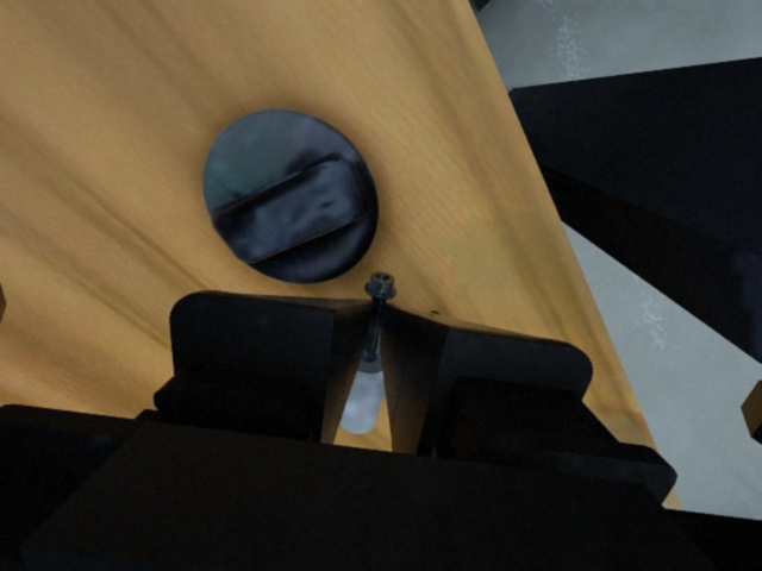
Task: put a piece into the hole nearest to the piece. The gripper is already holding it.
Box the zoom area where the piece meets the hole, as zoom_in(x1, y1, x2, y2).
zoom_in(310, 270, 430, 390)
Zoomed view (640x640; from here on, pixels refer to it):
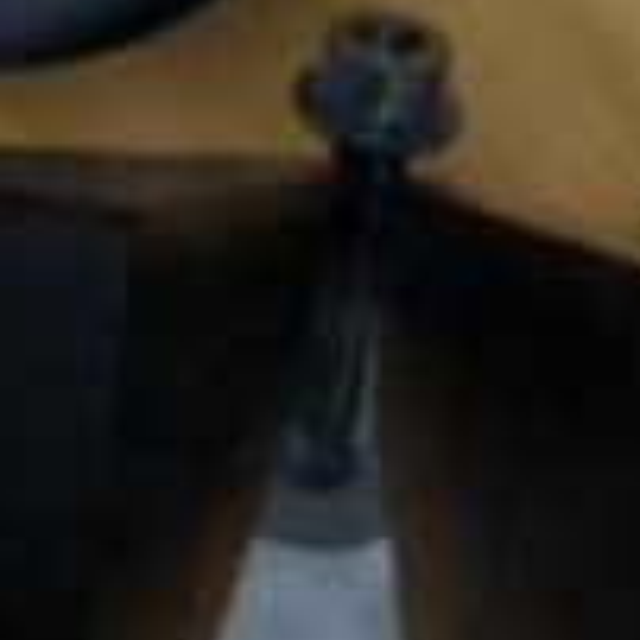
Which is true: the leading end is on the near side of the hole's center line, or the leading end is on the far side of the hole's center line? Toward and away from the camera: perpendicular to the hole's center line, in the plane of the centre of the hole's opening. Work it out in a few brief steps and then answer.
Leading end at [324, 419], hole at [314, 457]
Gap along the axis ≈ 2.7 mm
Pushed straight in, it lands at [320, 442]
Its miss has a component of 16.0 px to the far side
Scale that way ≈ 8.62 px/mm
Offset = 16.0 / 8.62 = 1.9 mm
So: far side
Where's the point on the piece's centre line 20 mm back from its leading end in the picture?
[358, 222]
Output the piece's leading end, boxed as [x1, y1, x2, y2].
[291, 396, 358, 443]
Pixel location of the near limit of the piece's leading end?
[320, 442]
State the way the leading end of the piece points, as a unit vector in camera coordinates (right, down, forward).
[-0.15, 0.87, 0.47]
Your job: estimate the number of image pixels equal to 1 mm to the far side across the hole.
8.7
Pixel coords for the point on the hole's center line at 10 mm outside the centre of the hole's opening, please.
[330, 369]
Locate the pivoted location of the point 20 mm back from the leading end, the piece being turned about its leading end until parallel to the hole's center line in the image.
[359, 232]
